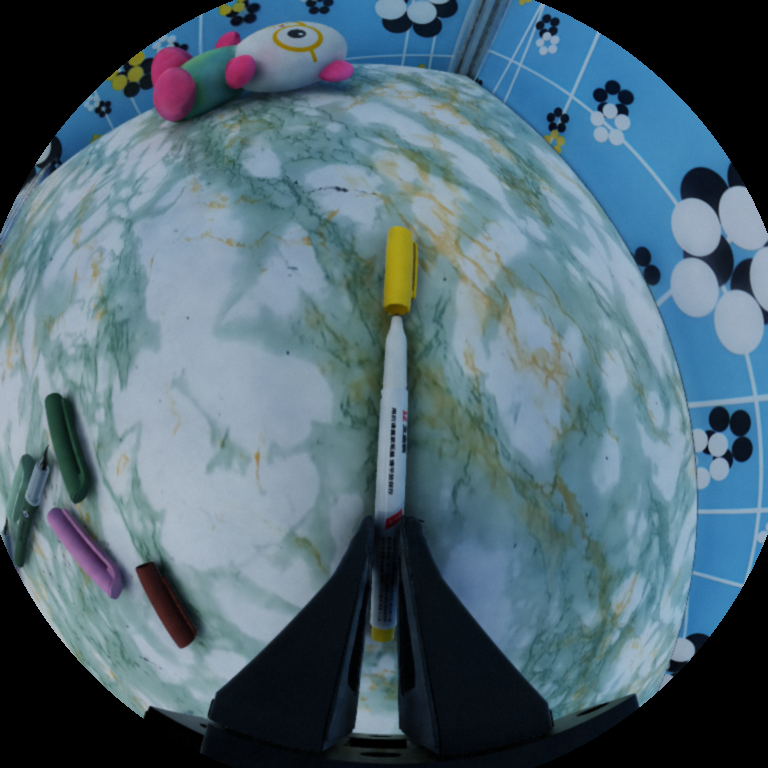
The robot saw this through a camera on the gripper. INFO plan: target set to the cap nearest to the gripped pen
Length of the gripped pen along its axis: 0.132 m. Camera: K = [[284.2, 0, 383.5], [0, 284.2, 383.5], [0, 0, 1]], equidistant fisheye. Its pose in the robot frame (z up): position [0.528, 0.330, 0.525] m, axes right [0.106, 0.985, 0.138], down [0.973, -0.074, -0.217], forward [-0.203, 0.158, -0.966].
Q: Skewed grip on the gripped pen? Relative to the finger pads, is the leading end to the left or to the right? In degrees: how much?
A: 0°
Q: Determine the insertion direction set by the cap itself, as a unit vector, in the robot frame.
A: [-0.99, 0.17, 0.01]
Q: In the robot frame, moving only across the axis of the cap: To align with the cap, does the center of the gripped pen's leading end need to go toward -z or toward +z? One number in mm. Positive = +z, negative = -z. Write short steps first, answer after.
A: Move to the right ≈ -0.1 mm, along [0.17, 0.97, 0.16]
Move further from the camera ≈ -2.0 mm, along [0.02, 0.16, -0.99]
z: -0.1 × 0.16 + -2.0 × -0.99 = 2.0 mm
So: 2.0
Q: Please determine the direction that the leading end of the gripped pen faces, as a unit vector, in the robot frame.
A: [-0.99, 0.16, -0.03]
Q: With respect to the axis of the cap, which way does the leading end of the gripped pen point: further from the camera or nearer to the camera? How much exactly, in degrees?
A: Further, 2°
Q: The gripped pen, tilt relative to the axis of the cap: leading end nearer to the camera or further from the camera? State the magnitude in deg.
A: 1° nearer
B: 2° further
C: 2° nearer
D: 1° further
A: B
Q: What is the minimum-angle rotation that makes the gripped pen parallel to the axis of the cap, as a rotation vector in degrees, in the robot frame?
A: [0, 2, -1]
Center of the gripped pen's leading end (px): [397, 313]
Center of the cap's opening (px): [396, 309]
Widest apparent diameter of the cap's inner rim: 23 px
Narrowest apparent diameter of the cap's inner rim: 11 px
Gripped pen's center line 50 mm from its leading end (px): [392, 437]
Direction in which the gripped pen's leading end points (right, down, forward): [0.04, -0.97, 0.25]
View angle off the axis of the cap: 62°
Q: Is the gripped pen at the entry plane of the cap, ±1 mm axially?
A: Yes
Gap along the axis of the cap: 0.6 mm
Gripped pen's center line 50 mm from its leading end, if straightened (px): [390, 437]
